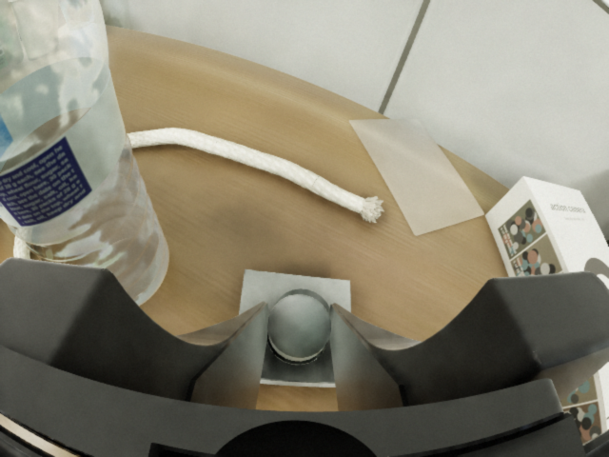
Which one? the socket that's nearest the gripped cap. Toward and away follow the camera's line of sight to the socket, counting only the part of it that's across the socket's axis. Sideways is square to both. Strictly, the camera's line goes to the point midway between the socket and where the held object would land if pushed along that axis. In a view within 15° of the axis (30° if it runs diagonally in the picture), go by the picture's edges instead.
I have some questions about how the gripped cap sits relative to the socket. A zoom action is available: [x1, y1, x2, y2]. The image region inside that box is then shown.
[220, 260, 370, 410]
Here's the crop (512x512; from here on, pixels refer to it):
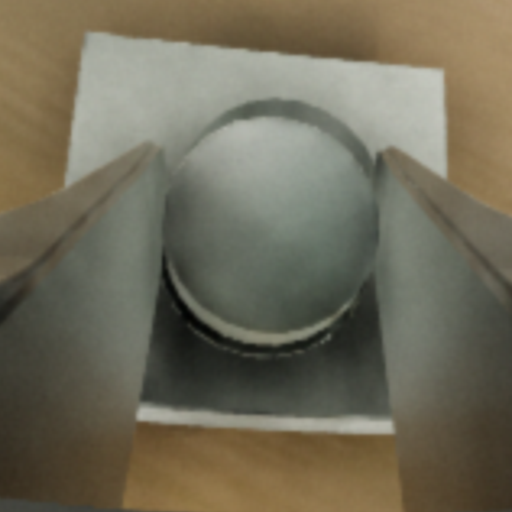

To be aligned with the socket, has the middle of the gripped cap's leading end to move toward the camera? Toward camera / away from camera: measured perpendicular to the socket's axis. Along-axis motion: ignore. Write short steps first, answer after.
Bottom at (264, 248), socket at (282, 200)
Gap along the axis ≈ 2.2 mm
Pushed straight in, it lands at (261, 252)
Its miss has a component of 54.9 px toward the camera
Scale that way ≈ 6.65 px/mm
Offset = 54.9 / 6.65 = 8.3 mm
So: no

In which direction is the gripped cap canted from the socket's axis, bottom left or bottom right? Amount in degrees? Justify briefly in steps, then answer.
Bottom at (264, 248)
10 mm back along its center line: (271, 229)
If it were straight, that would be at (276, 231)
The difference has a component of 4.7 px left
At about 7.7 px/mm, that's 4.7 / 7.7 = 0.6 mm
Its top leans asin(0.6 / 10) = 3° that way, so its bottom points right
So: right, 3°

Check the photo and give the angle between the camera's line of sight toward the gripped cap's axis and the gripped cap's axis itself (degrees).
16°

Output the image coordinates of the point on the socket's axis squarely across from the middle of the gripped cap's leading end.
(284, 196)
